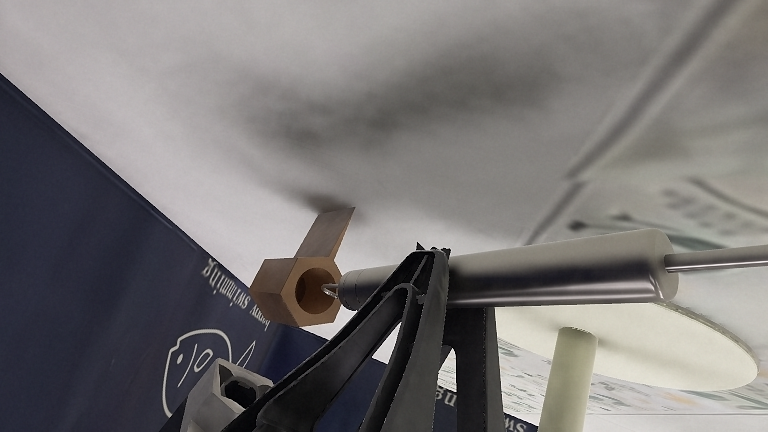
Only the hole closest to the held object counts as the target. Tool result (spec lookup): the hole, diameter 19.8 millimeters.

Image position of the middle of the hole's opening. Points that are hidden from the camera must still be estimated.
(316, 290)

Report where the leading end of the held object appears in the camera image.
(328, 292)

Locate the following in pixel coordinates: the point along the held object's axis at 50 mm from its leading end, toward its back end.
(414, 284)

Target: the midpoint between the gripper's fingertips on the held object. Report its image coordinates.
(452, 271)

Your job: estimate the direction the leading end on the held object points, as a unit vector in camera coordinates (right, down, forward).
[-0.65, 0.18, 0.73]

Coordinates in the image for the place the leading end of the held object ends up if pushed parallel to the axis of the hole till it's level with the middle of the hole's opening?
(316, 291)

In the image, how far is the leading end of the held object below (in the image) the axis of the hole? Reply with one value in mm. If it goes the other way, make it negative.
0

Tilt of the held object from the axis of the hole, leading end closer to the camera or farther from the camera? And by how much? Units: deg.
Closer, 4 degrees

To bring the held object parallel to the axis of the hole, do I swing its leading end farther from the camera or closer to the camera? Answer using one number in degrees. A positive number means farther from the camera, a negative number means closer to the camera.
4

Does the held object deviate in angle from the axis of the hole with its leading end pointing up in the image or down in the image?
Down

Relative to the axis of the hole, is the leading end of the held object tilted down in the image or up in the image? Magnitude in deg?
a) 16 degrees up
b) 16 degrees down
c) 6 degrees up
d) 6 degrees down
d

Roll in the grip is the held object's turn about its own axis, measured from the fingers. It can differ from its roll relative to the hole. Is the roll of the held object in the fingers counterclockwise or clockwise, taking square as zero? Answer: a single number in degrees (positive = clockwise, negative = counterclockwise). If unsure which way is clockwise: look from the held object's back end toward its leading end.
-2

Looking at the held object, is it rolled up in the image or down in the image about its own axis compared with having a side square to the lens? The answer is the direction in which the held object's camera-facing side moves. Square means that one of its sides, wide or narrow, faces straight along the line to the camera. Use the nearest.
Up
